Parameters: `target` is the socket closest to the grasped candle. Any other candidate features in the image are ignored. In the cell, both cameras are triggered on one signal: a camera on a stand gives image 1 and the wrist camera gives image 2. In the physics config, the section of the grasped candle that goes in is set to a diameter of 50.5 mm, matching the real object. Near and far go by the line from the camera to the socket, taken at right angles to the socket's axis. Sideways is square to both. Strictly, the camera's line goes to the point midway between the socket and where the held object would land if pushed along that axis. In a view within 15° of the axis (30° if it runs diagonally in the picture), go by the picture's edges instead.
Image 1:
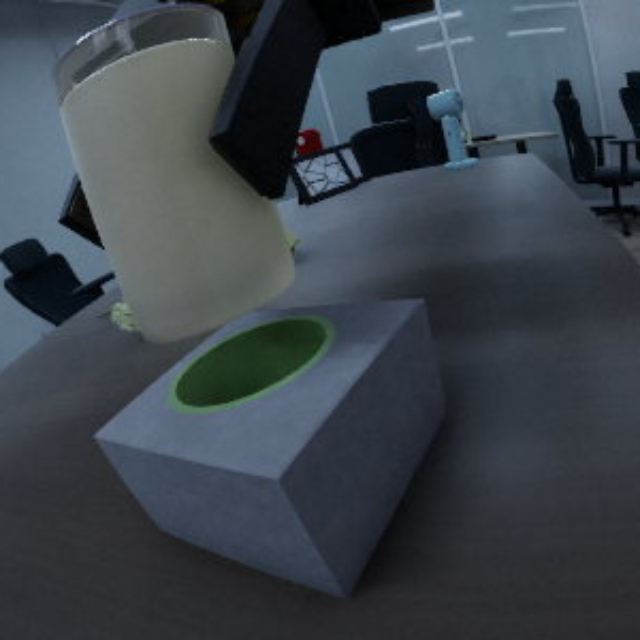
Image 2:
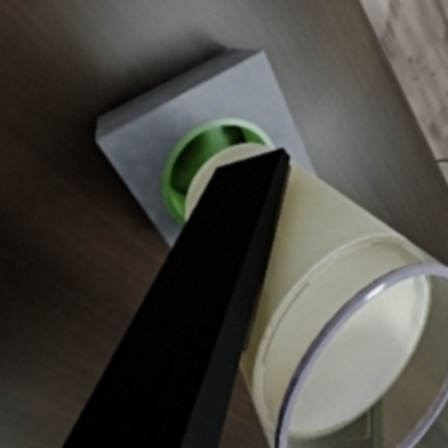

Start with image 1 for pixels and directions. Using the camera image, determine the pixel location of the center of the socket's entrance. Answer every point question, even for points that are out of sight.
(248, 357)

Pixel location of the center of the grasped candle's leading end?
(219, 305)

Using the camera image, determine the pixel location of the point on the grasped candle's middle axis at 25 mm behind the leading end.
(191, 227)

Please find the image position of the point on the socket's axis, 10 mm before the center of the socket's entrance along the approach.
(236, 329)

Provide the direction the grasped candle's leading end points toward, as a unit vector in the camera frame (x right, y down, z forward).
[0.22, 0.81, 0.54]

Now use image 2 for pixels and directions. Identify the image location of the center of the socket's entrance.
(224, 177)

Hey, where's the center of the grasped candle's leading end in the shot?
(242, 197)

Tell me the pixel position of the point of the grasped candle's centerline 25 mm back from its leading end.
(267, 228)

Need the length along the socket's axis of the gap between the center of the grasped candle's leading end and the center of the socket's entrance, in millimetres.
19.0

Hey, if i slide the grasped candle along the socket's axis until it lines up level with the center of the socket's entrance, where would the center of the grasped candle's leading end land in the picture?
(227, 180)

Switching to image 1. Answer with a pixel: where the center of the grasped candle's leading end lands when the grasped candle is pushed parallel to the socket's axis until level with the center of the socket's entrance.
(242, 358)

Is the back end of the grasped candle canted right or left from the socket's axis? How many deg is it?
1 degree right

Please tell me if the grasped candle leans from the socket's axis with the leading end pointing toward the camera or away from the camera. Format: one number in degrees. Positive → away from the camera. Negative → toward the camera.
-1

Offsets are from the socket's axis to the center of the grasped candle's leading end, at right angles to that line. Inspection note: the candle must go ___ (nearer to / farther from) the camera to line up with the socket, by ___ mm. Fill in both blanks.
Nearer to, 1.5 mm

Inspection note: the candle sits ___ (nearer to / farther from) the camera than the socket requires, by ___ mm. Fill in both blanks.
Farther from, 1.5 mm
